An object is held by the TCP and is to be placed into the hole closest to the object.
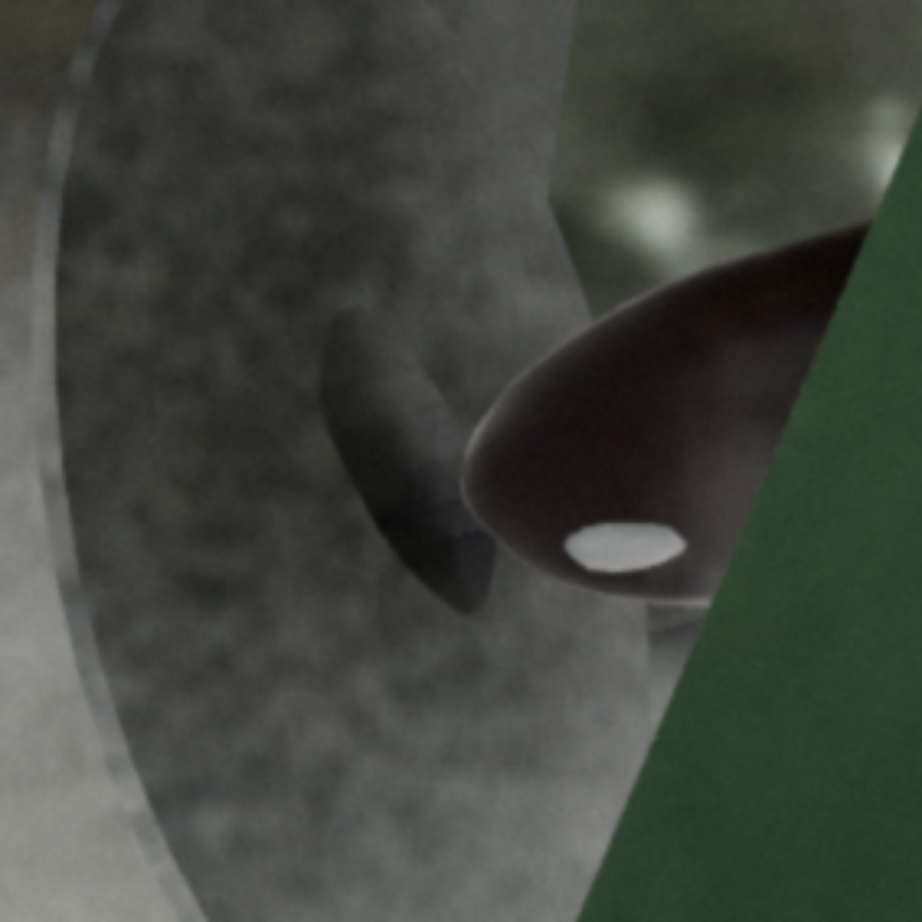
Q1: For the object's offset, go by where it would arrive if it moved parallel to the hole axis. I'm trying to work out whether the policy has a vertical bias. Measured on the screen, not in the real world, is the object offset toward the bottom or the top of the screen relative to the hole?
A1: Bottom
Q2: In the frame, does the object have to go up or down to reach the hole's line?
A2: It has to go up in the frame.
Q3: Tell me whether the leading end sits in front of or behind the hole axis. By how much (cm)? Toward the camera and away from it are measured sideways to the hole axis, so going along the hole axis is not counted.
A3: 0.04 cm in front
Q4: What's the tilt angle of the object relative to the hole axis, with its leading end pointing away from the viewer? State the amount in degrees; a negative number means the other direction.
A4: +19.7
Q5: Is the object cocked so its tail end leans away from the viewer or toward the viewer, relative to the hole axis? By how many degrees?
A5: 19.7° toward
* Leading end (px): (504, 507)
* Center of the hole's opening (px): (413, 461)
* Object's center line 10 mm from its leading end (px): (654, 470)
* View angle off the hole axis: 64.2°
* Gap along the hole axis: 0.45 cm
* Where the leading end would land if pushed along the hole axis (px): (423, 529)
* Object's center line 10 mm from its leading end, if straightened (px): (687, 458)
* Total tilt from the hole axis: 19.7°
